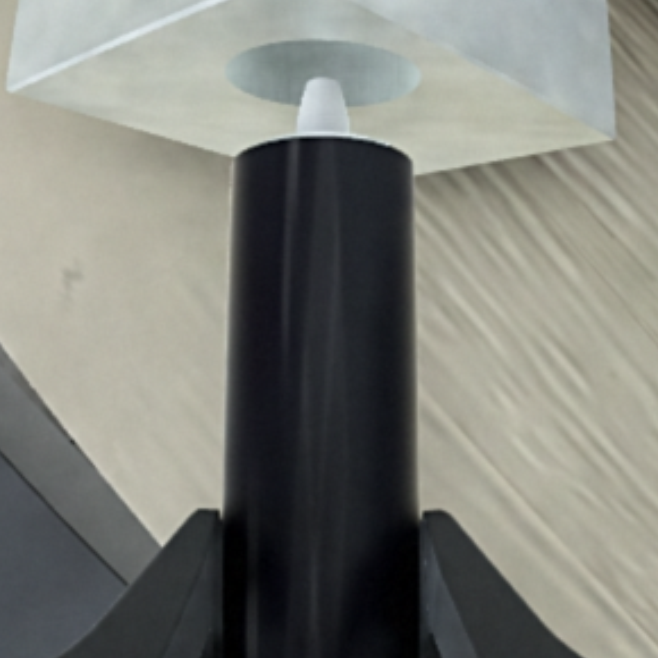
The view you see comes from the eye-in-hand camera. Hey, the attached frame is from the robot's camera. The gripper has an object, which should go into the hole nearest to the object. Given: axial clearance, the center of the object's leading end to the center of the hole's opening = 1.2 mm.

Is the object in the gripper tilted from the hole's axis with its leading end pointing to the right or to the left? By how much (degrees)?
1° left
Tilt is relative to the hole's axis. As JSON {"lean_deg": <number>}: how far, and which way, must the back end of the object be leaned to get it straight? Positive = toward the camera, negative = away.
{"lean_deg": -5}
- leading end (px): [323, 84]
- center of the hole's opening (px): [322, 77]
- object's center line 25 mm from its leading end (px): [322, 265]
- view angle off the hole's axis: 70°
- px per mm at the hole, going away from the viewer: 2.5
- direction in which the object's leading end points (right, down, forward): [0.00, -0.95, 0.32]
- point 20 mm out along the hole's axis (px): [317, 222]
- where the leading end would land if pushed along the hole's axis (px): [323, 76]
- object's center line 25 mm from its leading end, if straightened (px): [316, 268]
